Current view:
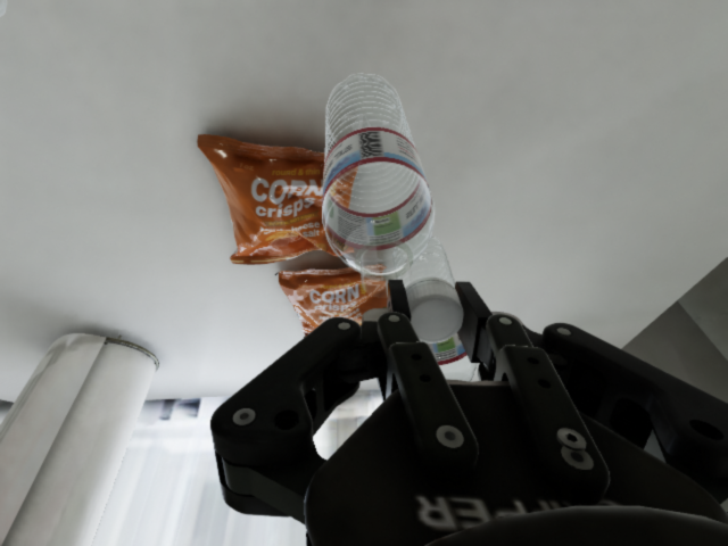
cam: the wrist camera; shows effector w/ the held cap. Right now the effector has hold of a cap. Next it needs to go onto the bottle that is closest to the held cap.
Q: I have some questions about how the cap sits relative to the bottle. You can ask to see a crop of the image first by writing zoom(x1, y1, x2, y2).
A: zoom(290, 180, 530, 420)
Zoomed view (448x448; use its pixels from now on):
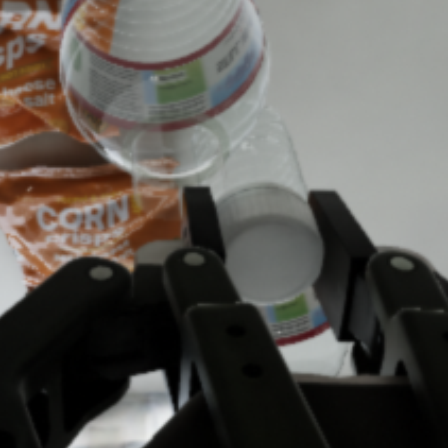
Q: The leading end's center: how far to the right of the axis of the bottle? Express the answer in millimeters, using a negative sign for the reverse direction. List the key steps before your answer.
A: Leading end at [259, 228], bottle at [176, 154]
Gap along the axis ≈ 21.6 mm
Pushed straight on, it lands at [244, 167]
Its miss has a component of 65.1 px to the right
Scale that way ≈ 3.64 px/mm
Offset = 65.1 / 3.64 = 17.9 mm
=> 17.9
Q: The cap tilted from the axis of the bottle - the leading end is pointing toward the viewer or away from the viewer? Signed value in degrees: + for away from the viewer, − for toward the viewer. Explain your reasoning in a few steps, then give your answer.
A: If it were straight, the cap would be seen about 54° from end-on
It's seen about 36° from end-on
Its tail end leans 54 - 36 = 18° toward the viewer, so its leading end points away from the viewer
=> 18
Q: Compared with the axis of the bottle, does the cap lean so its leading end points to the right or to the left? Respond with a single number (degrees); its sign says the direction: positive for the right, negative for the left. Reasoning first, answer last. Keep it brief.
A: Leading end at [259, 228]
10 mm back along its center line: [264, 252]
If it were straight, that would be at [266, 260]
The difference has a component of 0.6 px to the left
At about 4.1 px/mm, that's 0.6 / 4.1 = 0.1 mm
Its tail end leans asin(0.1 / 10) = 1° that way, so its leading end points to the right
=> 1
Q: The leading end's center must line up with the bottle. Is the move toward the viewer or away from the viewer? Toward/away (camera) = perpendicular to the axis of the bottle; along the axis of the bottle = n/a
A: toward
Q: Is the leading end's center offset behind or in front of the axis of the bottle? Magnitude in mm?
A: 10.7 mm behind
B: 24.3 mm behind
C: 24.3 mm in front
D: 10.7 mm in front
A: A
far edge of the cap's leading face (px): [265, 271]
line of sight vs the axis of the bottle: 47°
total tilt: 19°
